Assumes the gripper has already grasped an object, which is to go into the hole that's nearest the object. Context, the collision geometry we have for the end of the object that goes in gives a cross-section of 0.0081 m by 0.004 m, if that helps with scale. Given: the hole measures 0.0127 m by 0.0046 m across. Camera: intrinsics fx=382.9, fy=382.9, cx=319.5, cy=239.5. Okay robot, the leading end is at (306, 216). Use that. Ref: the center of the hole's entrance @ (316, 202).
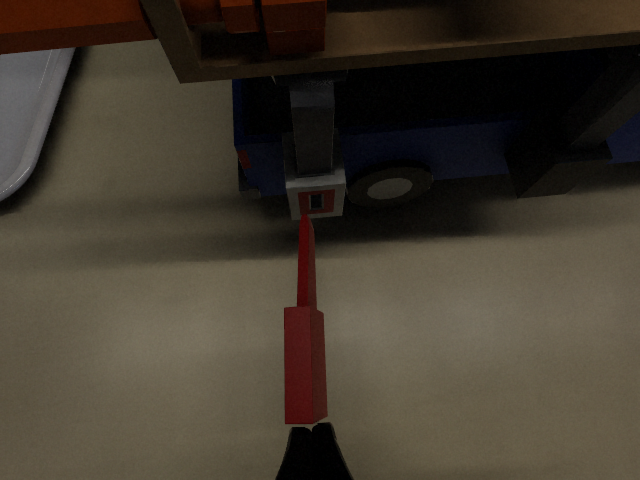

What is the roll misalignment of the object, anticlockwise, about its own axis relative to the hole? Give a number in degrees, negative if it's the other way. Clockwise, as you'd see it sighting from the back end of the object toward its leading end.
+16
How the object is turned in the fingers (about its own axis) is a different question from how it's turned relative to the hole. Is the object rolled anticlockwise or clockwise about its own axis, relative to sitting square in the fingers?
anticlockwise
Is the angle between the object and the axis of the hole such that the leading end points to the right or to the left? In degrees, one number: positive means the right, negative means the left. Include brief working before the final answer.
Leading end at (306, 216)
50 mm back along its center line: (309, 349)
If it were straight, that would be at (318, 348)
The difference has a component of 8.5 px to the left
At about 2.87 px/mm, that's 8.5 / 2.87 = 3.0 mm
Its back end leans asin(3.0 / 50) = 3° that way, so its leading end points to the right
Answer: +3
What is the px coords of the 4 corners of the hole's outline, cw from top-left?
(310, 195), (323, 194), (322, 208), (310, 209)
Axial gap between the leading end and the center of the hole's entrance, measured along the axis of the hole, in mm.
5.8 mm
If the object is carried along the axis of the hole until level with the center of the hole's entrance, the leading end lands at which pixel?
(305, 203)
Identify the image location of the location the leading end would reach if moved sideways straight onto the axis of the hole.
(317, 215)
